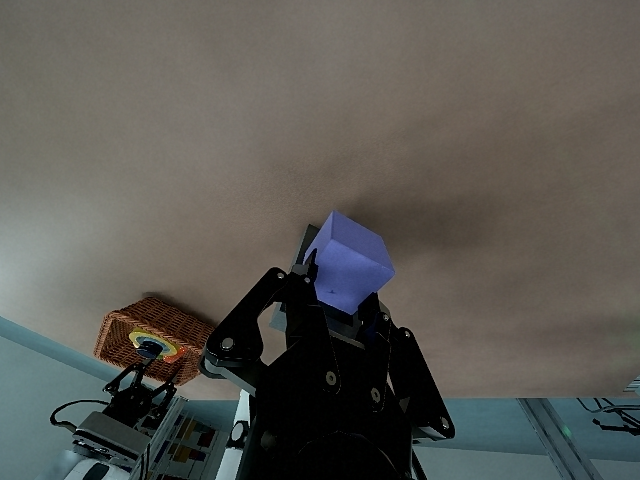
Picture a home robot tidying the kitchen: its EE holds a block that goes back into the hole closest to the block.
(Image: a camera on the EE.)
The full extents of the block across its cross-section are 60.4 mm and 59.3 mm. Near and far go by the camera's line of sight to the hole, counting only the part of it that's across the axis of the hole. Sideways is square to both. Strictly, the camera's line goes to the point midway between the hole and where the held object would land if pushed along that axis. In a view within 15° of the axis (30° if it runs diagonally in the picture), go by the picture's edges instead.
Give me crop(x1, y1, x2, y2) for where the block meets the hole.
crop(240, 220, 390, 370)
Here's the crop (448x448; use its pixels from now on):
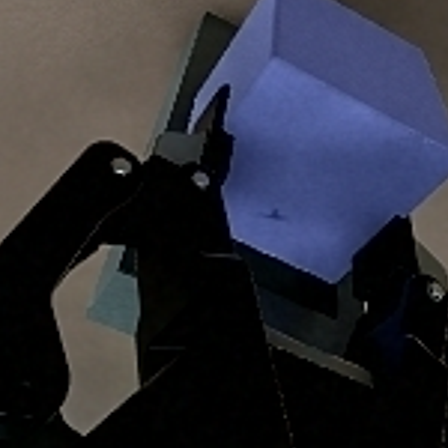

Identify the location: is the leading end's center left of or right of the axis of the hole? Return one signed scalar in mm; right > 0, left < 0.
-7.6

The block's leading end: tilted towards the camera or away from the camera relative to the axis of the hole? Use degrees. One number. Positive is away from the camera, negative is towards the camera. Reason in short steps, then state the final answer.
If it were straight, the block would be seen about 48° from end-on
It's seen about 52° from end-on
Its back end leans 52 - 48 = 4° away from the camera, so its leading end points towards the camera
=> -4

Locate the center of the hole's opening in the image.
(263, 209)

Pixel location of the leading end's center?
(257, 182)

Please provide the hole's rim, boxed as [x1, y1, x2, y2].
[167, 118, 338, 320]

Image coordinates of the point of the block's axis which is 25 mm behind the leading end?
(295, 136)

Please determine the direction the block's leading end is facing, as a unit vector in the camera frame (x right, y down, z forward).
[-0.49, 0.73, 0.48]

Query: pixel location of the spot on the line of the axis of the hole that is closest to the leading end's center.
(273, 198)

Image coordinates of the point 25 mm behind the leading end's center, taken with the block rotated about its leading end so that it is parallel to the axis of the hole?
(294, 139)

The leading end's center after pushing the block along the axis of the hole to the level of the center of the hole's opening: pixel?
(248, 194)
